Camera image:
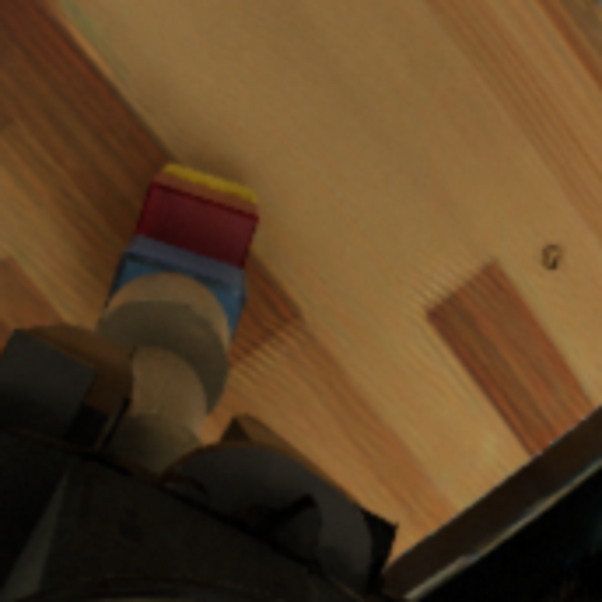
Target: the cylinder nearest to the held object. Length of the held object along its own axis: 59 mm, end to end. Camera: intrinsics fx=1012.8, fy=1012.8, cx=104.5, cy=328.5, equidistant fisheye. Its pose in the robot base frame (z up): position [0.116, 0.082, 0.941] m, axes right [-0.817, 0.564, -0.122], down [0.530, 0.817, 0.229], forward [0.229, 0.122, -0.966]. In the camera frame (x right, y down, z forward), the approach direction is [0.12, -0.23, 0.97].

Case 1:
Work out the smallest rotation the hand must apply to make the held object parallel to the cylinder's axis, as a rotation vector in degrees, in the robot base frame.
[-1, 7, 0]
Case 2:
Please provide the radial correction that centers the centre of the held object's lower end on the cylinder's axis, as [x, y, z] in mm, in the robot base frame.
[-5.4, -4.6, 0.0]
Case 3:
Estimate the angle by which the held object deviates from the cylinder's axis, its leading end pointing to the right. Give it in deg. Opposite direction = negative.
-3
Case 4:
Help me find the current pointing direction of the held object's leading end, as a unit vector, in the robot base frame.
[0.12, 0.03, -0.99]
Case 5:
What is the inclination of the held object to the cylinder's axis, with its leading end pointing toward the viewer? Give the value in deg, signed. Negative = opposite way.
-6
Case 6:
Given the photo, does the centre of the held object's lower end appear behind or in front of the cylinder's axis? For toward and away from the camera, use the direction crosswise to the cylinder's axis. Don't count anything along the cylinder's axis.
Behind
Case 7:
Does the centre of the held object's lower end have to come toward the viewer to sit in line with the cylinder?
Yes
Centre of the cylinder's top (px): (155,368)
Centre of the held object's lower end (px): (144,406)
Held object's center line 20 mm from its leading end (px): (144,430)
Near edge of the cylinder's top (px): (174,299)
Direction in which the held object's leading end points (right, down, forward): [0.04, -0.14, 0.99]
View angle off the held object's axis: 13°
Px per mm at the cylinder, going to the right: 5.0
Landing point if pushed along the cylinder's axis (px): (145,401)
